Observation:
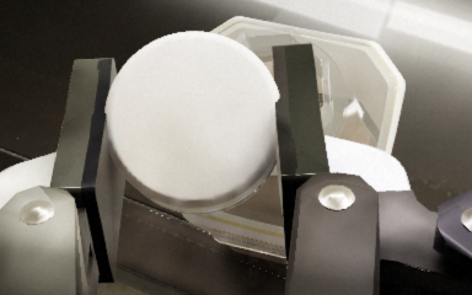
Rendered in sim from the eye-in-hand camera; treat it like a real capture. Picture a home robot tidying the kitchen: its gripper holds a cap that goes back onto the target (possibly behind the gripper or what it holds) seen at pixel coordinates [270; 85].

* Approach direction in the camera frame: [0.14, 0.24, 0.96]
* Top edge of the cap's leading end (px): (199, 48)
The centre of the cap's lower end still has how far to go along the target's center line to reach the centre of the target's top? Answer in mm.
Hard to tell from nearly end-on: about 5 to 26 mm. A look from the side would settle it.
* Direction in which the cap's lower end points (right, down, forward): [0.08, 0.16, 0.98]
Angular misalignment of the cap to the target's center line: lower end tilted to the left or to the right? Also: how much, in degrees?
Left, 4°
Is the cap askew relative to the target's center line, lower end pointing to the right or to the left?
Left
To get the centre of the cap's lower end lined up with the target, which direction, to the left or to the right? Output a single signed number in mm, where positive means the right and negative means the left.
12.8
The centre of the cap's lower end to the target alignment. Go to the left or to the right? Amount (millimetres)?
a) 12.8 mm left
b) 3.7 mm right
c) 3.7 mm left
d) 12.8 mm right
d
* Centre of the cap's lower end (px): (199, 131)
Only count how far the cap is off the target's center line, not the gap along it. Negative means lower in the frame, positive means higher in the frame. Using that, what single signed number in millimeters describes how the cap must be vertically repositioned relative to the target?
+12.3 mm
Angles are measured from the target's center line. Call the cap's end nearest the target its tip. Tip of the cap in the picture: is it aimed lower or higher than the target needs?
higher
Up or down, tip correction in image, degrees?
Down 5°
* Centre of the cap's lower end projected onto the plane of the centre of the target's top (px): (210, 145)
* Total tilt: 6°
